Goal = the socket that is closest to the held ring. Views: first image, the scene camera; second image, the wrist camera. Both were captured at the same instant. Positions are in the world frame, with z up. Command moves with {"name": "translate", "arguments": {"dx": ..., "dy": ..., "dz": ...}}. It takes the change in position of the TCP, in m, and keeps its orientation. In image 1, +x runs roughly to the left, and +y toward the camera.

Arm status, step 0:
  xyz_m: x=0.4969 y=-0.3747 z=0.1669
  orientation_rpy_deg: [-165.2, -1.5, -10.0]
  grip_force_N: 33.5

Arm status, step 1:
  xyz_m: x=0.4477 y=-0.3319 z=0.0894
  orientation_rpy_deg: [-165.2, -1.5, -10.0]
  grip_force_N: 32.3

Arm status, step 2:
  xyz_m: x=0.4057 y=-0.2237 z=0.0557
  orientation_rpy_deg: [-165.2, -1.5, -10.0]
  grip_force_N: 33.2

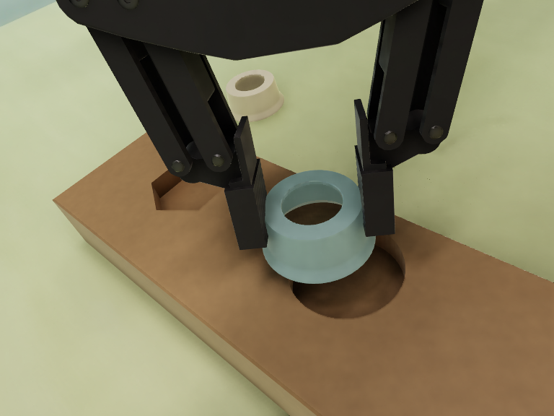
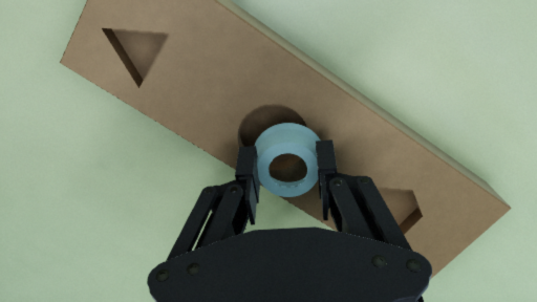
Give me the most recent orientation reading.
[-165.2, -1.5, -10.0]

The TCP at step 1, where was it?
x=0.4477 y=-0.3319 z=0.0894

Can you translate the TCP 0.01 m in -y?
{"name": "translate", "arguments": {"dx": 0.0000, "dy": -0.0100, "dz": 0.0000}}
